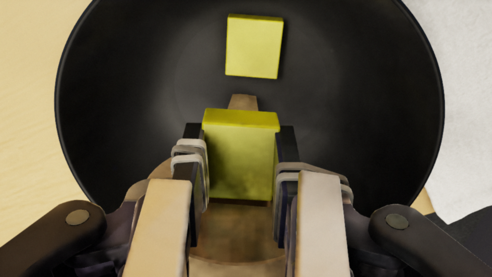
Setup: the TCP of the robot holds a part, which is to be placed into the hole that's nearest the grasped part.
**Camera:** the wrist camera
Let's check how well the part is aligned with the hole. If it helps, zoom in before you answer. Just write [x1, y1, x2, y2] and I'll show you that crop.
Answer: [160, 90, 300, 230]
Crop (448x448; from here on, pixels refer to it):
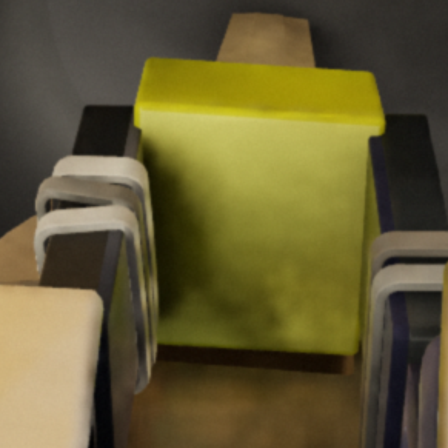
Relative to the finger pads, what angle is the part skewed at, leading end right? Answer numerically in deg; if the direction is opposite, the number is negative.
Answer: -3
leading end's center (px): (243, 317)
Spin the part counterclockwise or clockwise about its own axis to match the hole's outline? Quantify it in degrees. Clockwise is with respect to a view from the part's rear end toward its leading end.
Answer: clockwise, 2°
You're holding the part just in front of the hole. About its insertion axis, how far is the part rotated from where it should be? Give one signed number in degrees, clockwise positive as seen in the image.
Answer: -2°
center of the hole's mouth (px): (241, 324)
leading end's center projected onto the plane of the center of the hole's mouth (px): (242, 332)
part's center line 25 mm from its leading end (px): (258, 124)
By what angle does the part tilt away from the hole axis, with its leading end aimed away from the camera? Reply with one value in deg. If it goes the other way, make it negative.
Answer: -7
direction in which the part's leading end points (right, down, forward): [-0.08, 0.91, 0.41]
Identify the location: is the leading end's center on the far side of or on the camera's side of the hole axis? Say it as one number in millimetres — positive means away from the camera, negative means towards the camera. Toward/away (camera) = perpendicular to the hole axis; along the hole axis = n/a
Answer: -1.5
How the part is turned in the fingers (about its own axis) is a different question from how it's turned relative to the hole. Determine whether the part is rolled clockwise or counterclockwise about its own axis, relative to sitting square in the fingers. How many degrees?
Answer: 0°
